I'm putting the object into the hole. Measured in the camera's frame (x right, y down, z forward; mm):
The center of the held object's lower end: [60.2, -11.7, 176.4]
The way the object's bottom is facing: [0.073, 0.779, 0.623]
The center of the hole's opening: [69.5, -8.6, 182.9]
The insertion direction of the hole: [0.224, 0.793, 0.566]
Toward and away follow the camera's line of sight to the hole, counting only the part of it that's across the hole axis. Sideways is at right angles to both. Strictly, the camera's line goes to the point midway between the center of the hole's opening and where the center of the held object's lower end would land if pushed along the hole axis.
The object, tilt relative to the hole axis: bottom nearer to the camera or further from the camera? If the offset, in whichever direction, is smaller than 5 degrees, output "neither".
neither
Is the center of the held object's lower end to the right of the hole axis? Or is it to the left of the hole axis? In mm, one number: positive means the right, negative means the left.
-6
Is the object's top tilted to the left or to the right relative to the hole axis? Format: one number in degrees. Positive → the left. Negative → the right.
-9
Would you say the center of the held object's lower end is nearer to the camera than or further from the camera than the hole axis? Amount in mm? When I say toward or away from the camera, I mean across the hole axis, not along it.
Nearer, 5 mm
